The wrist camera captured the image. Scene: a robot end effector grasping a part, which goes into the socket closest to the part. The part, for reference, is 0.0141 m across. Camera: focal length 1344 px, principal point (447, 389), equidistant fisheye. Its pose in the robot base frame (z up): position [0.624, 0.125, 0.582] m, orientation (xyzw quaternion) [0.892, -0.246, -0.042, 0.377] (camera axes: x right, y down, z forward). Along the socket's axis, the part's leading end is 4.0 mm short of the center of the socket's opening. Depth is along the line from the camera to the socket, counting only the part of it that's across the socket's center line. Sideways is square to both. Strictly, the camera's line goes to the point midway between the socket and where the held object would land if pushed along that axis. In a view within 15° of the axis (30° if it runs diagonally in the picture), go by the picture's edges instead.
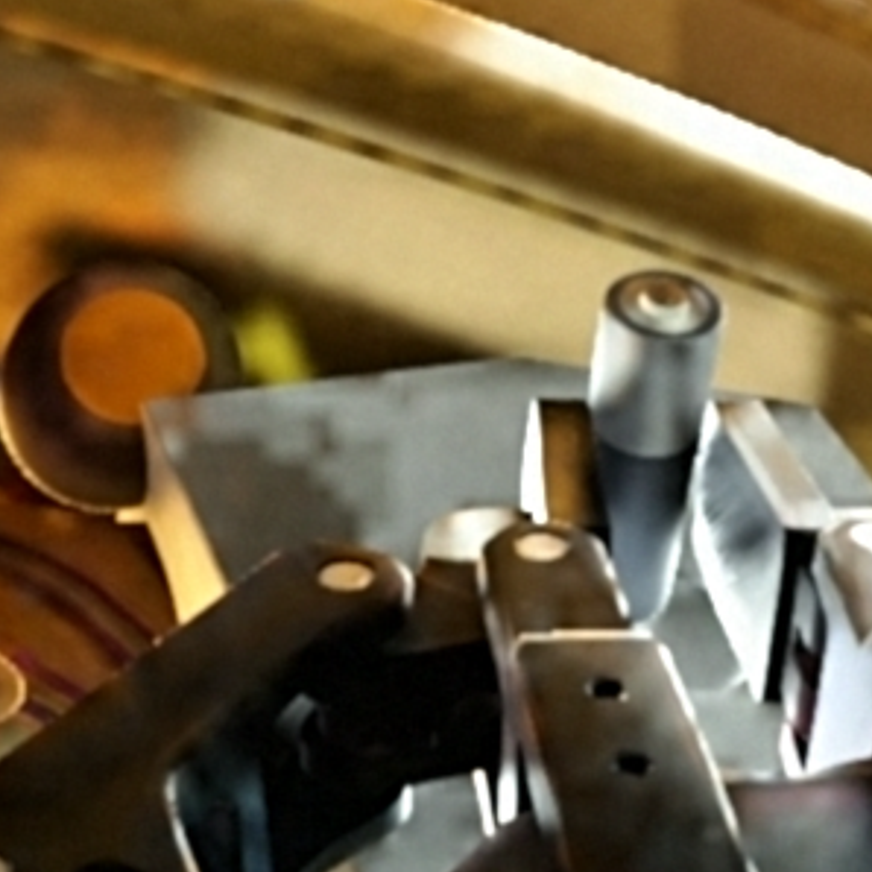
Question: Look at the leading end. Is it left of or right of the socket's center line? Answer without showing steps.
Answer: left
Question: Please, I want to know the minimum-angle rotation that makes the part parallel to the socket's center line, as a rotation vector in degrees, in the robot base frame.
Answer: [2, -2, -16]
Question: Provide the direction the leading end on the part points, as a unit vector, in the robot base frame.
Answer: [-0.50, -0.87, 0.06]
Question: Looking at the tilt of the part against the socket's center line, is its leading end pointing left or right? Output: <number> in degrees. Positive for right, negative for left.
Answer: 14.5
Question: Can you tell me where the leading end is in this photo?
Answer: (617, 590)
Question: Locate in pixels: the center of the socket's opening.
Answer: (690, 633)
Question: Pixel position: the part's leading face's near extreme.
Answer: (594, 624)
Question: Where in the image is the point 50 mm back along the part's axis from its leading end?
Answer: (664, 299)
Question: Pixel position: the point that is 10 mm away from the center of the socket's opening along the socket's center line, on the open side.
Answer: (721, 591)
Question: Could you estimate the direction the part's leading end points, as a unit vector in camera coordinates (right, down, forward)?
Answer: [-0.02, 0.76, 0.65]
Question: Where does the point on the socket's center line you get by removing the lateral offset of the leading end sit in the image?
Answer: (702, 617)
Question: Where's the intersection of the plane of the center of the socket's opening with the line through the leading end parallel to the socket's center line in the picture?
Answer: (606, 607)
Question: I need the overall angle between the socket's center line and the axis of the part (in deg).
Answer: 16.3 degrees
